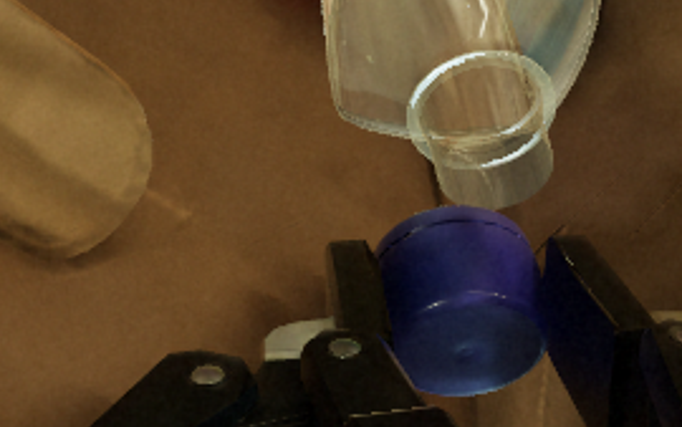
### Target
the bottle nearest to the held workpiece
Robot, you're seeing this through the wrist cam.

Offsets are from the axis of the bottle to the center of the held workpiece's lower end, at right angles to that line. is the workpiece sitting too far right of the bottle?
no
